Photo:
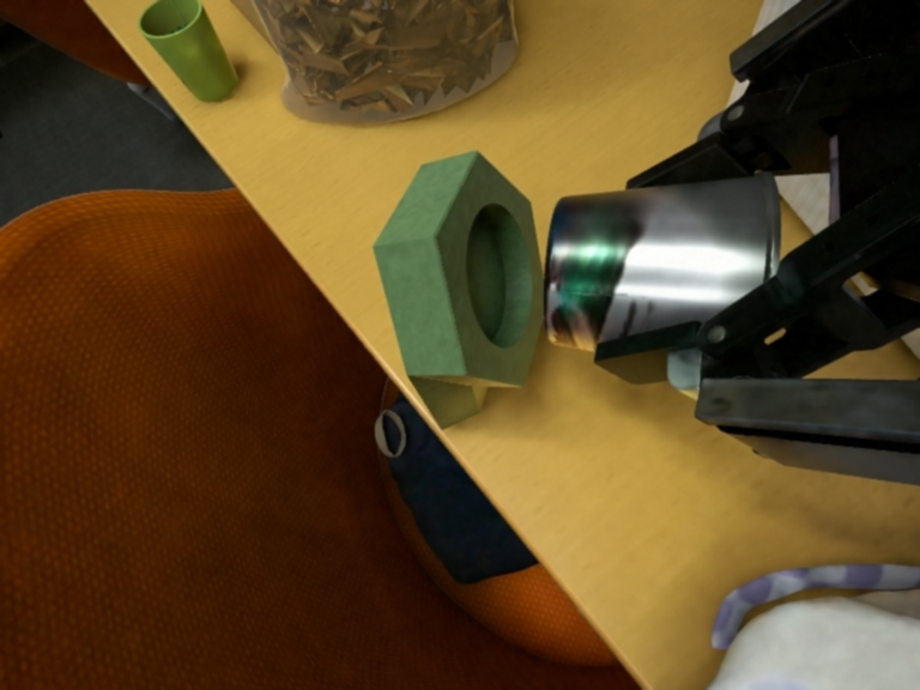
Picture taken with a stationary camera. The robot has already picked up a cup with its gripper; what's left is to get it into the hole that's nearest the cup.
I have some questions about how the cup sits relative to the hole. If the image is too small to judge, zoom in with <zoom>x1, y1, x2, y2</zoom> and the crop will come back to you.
<zoom>390, 60, 840, 510</zoom>
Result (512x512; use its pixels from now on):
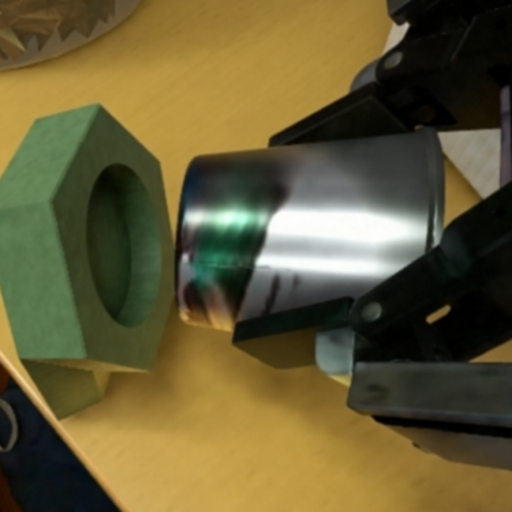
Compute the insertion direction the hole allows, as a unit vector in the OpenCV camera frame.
[-0.85, 0.03, 0.52]
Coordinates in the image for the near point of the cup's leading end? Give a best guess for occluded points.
x=173, y=245
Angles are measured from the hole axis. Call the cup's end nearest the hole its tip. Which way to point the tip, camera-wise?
Away from the camera.
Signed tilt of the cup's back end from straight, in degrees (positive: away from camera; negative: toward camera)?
+13°
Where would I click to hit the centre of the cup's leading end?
x=186, y=240
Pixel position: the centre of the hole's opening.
x=128, y=246
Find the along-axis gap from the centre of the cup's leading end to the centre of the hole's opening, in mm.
21.3 mm
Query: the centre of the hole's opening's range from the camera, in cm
20.2 cm
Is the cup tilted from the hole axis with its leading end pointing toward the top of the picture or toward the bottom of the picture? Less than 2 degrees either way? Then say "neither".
up
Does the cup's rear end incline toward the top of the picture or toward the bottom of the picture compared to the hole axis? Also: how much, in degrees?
down, 9 degrees
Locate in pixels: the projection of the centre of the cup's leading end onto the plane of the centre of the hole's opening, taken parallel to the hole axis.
x=127, y=247
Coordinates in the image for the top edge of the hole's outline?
x=120, y=163
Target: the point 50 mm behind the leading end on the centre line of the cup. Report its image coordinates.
x=355, y=247
